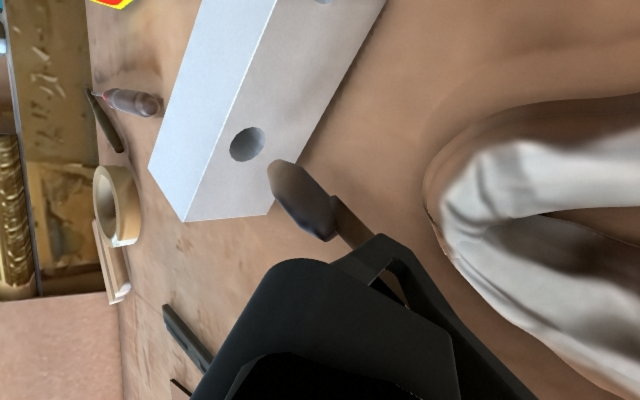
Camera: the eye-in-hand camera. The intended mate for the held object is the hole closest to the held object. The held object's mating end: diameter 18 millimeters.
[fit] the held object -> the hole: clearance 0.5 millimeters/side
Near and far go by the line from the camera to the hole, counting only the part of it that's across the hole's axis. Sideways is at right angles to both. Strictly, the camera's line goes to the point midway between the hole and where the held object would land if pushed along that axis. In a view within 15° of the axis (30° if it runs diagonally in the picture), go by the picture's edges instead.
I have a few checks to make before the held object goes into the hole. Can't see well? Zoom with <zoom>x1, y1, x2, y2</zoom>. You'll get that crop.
<zoom>200, 80, 380, 260</zoom>
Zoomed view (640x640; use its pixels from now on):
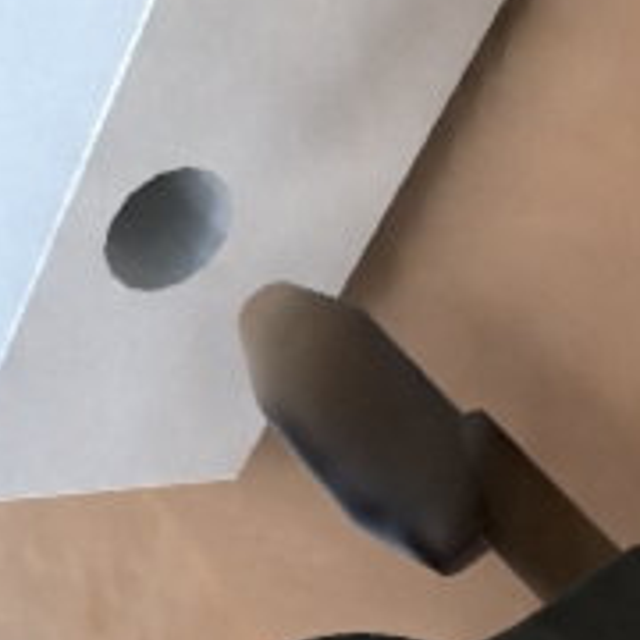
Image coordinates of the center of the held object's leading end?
(266, 309)
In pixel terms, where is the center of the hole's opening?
(170, 231)
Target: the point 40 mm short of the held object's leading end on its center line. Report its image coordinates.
(472, 532)
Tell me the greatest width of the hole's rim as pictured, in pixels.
145 px
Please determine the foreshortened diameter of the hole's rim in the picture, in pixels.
102 px
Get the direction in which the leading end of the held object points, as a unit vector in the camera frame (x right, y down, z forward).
[-0.63, -0.66, 0.42]
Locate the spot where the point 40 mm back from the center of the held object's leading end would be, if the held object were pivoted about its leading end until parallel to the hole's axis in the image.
(471, 525)
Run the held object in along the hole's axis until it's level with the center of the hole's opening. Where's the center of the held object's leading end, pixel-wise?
(193, 232)
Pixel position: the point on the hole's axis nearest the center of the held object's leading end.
(244, 309)
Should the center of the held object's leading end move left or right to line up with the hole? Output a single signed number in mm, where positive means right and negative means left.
-2.0
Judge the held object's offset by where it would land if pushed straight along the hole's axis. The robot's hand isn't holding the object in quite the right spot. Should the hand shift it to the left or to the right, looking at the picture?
It should shift it to the left.
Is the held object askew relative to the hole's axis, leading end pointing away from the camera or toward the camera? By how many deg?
toward, 2.4°
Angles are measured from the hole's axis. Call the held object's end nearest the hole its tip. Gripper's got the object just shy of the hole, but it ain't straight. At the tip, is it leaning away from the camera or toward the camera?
Toward
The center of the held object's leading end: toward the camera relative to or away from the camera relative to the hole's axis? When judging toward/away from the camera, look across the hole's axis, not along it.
away
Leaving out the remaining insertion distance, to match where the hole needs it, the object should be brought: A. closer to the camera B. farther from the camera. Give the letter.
A
